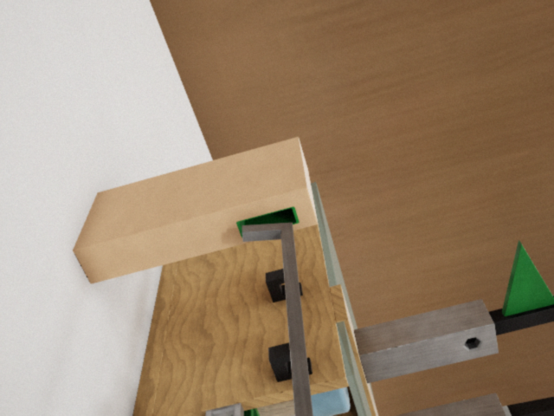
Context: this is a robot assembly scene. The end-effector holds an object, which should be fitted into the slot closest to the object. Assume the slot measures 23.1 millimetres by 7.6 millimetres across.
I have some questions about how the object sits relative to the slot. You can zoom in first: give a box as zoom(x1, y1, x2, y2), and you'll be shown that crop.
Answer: zoom(180, 160, 380, 360)
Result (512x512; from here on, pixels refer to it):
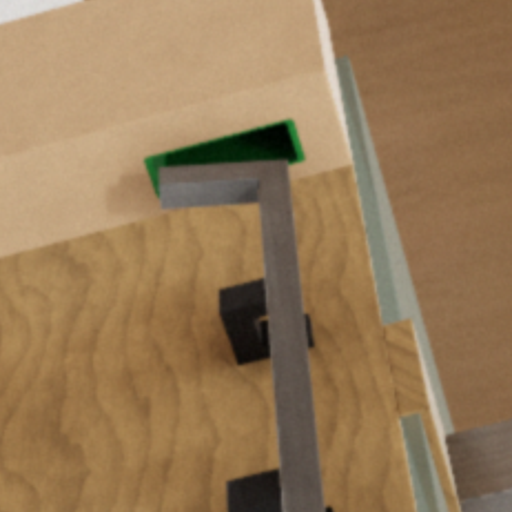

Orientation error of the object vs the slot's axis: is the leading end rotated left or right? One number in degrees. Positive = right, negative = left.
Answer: 0

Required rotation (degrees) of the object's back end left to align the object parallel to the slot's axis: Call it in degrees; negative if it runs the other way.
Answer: 0

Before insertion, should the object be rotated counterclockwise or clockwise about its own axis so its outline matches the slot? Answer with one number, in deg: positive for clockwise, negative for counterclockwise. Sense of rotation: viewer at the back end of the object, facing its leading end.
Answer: -13

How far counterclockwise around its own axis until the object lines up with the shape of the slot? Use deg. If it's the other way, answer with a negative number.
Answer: +13

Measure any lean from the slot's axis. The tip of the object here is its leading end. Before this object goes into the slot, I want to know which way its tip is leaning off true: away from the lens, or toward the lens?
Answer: Toward the lens

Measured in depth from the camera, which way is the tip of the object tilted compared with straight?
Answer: Toward the camera

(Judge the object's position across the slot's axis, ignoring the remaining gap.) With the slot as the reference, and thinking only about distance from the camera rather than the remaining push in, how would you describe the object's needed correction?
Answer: Further from the camera

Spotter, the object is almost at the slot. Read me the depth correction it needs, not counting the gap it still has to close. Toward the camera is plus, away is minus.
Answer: -2 mm

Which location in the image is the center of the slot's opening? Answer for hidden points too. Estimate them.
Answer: (224, 159)

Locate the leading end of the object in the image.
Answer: (224, 175)

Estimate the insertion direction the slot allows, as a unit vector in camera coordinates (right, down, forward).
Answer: [-0.04, -0.49, 0.87]

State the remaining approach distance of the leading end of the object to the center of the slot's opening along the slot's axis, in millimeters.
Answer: 8 mm

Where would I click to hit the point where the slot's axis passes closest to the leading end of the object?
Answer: (226, 185)

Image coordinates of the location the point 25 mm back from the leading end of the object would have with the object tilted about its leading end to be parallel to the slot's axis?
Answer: (228, 264)

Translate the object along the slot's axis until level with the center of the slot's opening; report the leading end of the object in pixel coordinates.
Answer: (222, 149)
